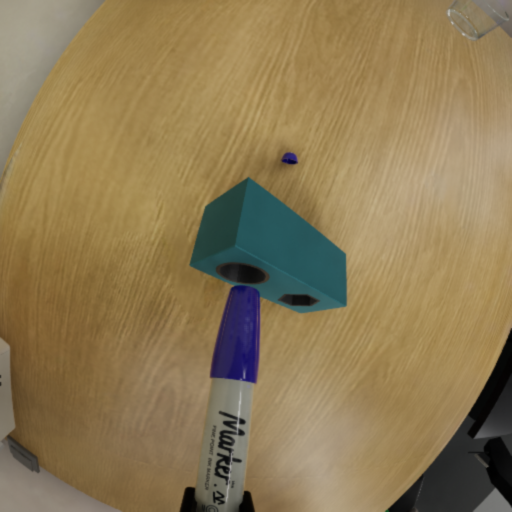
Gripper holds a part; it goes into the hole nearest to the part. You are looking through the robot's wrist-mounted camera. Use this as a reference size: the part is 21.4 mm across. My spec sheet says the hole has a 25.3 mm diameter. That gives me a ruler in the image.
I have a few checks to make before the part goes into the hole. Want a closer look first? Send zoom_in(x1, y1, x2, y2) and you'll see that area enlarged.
zoom_in(100, 180, 330, 410)
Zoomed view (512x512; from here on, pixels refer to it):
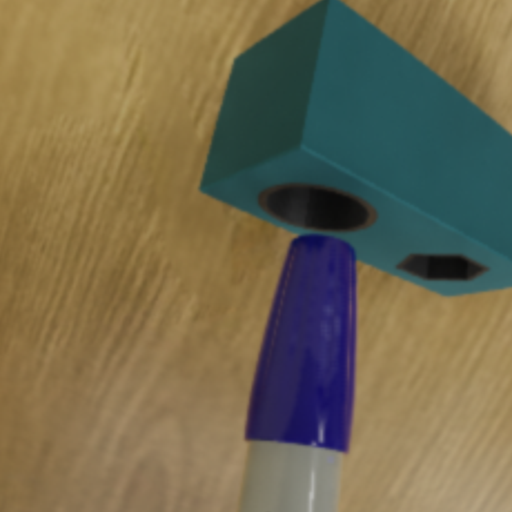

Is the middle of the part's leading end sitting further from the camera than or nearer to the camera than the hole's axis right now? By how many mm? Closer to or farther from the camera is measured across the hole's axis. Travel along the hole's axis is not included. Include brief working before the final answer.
Leading end at (322, 249), hole at (317, 210)
Gap along the axis ≈ 11.6 mm
Pushed straight in, it lands at (329, 202)
Its miss has a component of 9.3 px nearer to the camera
Scale that way ≈ 1.61 px/mm
Offset = 9.3 / 1.61 = 5.8 mm
Final answer: nearer, 5.8 mm

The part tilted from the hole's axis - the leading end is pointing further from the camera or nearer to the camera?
further

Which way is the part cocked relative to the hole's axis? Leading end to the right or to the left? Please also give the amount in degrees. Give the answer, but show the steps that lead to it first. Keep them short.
Leading end at (322, 249)
50 mm back along its center line: (293, 474)
If it were straight, that would be at (288, 473)
The difference has a component of 4.0 px to the right
At about 5.0 px/mm, that's 4.0 / 5.0 = 0.8 mm
Its back end leans asin(0.8 / 50) = 1° that way, so its leading end points to the left
Final answer: left, 1°

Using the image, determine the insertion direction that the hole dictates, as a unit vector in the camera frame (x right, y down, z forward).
[0.13, -0.89, 0.45]

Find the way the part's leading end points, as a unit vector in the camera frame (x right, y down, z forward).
[0.10, -0.83, 0.55]

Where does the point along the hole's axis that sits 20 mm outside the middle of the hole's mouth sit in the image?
(304, 289)

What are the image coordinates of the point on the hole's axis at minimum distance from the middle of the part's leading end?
(309, 255)
